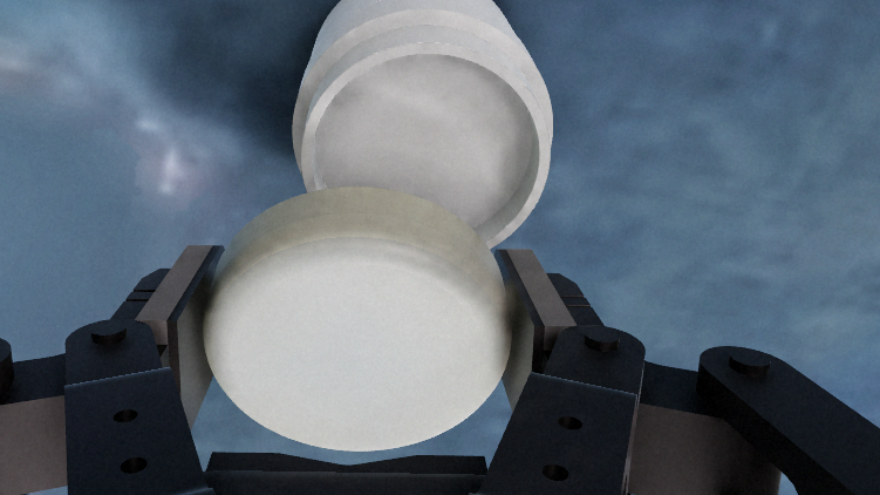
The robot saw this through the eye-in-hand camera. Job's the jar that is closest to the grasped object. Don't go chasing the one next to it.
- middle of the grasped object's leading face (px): (358, 305)
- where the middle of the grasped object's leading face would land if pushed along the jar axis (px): (358, 295)

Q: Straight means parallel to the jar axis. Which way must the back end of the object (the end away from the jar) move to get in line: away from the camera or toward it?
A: Toward it

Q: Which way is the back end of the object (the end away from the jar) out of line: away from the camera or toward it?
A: Away from the camera
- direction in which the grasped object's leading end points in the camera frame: [0.01, -0.53, 0.85]
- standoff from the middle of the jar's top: 0.0034 m
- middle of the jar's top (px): (425, 162)

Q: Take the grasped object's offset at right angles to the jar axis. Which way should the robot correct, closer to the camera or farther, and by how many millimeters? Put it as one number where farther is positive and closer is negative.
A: -28.2 mm

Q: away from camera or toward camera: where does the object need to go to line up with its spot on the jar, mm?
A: toward camera, 28.2 mm
